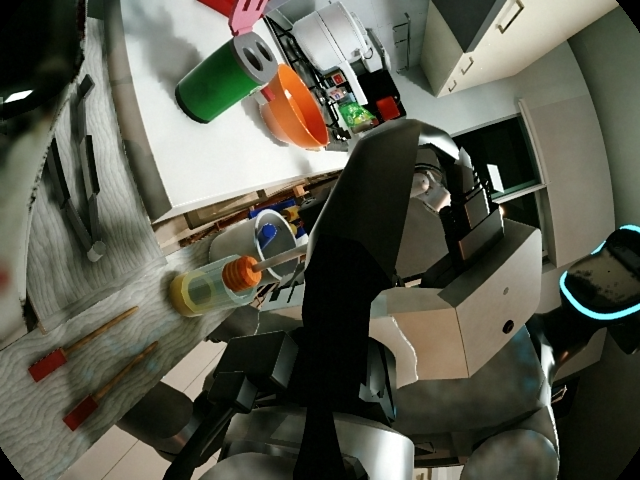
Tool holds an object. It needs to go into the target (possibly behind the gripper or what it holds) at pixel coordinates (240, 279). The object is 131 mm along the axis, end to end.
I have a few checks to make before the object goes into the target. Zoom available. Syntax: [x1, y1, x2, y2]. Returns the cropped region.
[180, 190, 340, 350]
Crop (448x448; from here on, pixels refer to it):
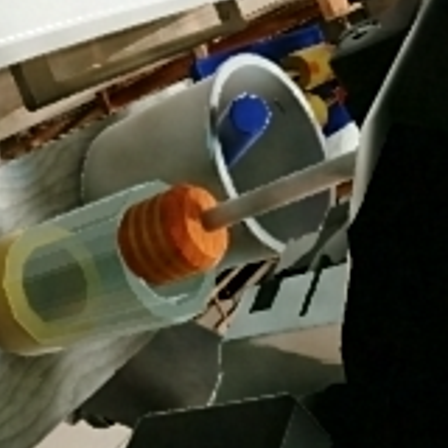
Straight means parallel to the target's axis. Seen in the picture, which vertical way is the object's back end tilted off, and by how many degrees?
Up, 3.1°
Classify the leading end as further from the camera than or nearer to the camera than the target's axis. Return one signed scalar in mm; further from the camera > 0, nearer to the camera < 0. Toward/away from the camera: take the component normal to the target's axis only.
-14.4
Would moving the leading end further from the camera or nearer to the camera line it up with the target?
further
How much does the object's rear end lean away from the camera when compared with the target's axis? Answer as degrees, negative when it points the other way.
+6.6
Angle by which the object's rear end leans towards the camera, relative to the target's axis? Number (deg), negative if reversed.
-6.6
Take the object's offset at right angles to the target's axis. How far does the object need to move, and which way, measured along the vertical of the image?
3.5 mm toward the bottom
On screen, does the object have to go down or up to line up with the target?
Down
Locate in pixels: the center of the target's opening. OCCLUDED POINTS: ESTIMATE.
(169, 250)
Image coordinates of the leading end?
(140, 247)
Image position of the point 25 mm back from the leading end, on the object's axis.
(203, 222)
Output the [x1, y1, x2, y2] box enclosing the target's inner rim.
[131, 198, 204, 303]
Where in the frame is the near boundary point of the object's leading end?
(118, 254)
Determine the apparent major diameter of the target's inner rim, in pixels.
107 px
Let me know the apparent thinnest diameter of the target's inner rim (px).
69 px
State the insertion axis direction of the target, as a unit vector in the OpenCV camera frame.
[-0.87, 0.30, 0.39]
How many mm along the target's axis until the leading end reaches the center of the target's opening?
1.6 mm
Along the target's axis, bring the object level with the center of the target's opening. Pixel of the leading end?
(137, 248)
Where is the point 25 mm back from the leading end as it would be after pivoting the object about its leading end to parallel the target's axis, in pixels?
(199, 228)
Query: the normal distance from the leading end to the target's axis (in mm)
14.8 mm
